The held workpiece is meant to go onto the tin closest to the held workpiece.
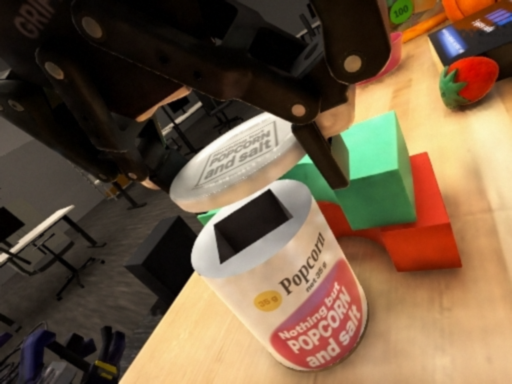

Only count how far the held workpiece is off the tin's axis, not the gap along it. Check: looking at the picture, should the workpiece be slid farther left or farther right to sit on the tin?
Farther left
